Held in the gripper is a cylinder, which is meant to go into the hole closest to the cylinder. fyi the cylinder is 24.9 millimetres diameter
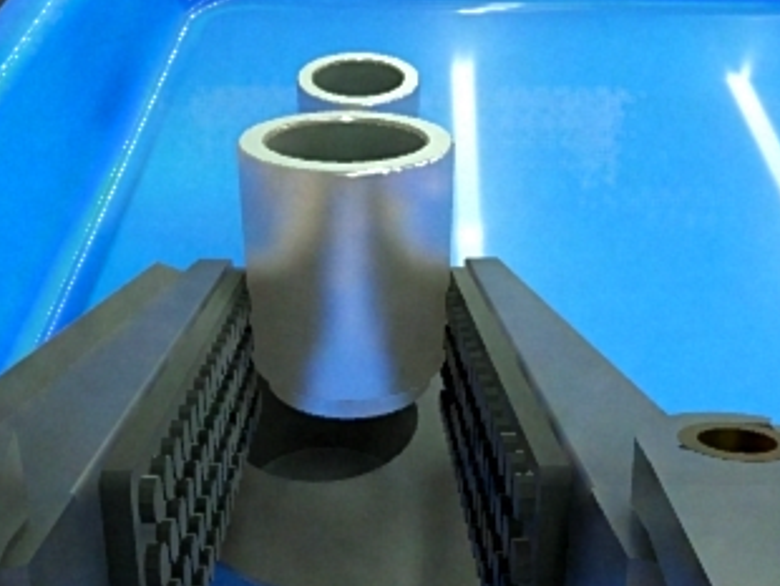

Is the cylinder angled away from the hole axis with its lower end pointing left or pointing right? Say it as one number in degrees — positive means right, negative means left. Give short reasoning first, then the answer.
Lower end at (349, 379)
30 mm back along its center line: (346, 147)
If it were straight, that would be at (345, 165)
The difference has a component of 2.3 px right
At about 8.86 px/mm, that's 2.3 / 8.86 = 0.3 mm
Its back end leans asin(0.3 / 30) = 1° that way, so its lower end points left
=> -1
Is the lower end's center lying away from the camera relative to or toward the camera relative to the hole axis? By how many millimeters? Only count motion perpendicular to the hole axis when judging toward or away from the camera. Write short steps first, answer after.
Lower end at (349, 379), hole at (321, 414)
Gap along the axis ≈ 10.4 mm
Pushed straight in, it lands at (351, 438)
Its miss has a component of 24.6 px toward the camera
Scale that way ≈ 4.7 px/mm
Offset = 24.6 / 4.7 = 5.2 mm
=> toward, 5.2 mm
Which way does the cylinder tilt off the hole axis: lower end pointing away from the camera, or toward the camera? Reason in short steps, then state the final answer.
If it were straight, the cylinder would be seen about 52° from end-on
It's seen about 62° from end-on
Its back end leans 62 - 52 = 10° away from the camera, so its lower end points toward the camera
=> toward
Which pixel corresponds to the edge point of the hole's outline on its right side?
(418, 411)
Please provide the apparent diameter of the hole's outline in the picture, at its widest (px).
195 px
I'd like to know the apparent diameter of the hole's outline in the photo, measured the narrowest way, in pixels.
126 px
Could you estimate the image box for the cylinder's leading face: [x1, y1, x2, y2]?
[269, 343, 430, 419]
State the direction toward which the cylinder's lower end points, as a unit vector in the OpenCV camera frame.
[0.00, 0.83, 0.55]
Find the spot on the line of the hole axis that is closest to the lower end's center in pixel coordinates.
(318, 355)
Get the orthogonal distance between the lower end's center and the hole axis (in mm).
6.6 mm
